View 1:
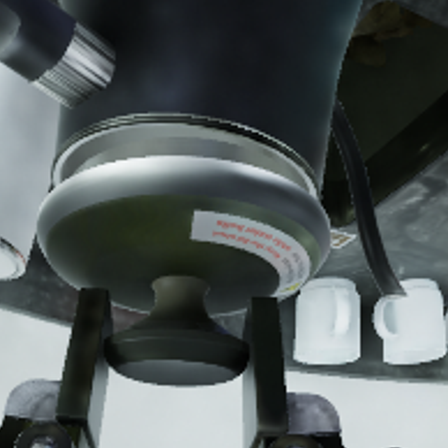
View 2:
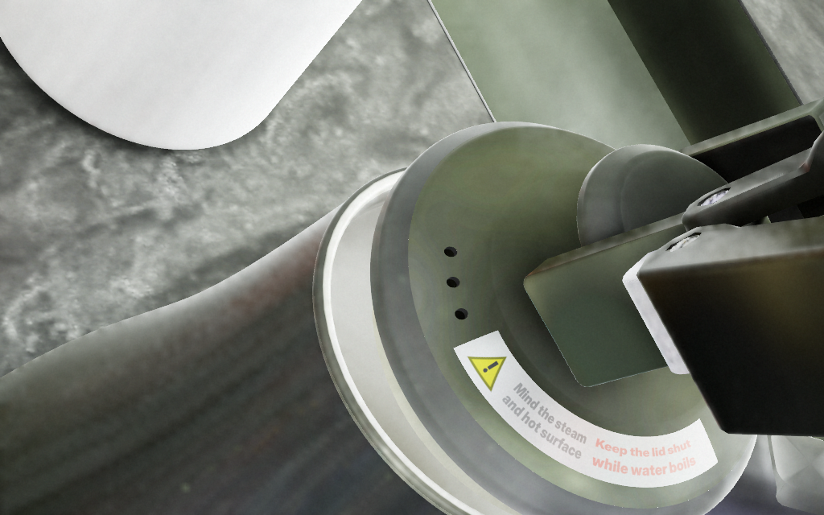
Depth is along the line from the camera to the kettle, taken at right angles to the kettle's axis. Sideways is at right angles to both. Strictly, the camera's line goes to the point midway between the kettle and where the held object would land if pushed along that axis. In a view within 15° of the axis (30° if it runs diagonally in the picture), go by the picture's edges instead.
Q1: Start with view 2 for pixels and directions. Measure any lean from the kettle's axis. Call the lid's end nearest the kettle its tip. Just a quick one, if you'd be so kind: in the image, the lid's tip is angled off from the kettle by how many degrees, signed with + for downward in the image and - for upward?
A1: -3°
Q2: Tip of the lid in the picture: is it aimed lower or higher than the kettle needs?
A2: higher
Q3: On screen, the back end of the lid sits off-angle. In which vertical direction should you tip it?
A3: Up
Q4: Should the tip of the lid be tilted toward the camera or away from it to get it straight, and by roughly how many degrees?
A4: Toward the camera, 4°
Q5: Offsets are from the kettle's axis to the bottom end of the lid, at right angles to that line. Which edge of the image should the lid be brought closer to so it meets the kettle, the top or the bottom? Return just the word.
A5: top
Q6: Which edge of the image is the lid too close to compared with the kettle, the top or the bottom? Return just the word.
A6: bottom
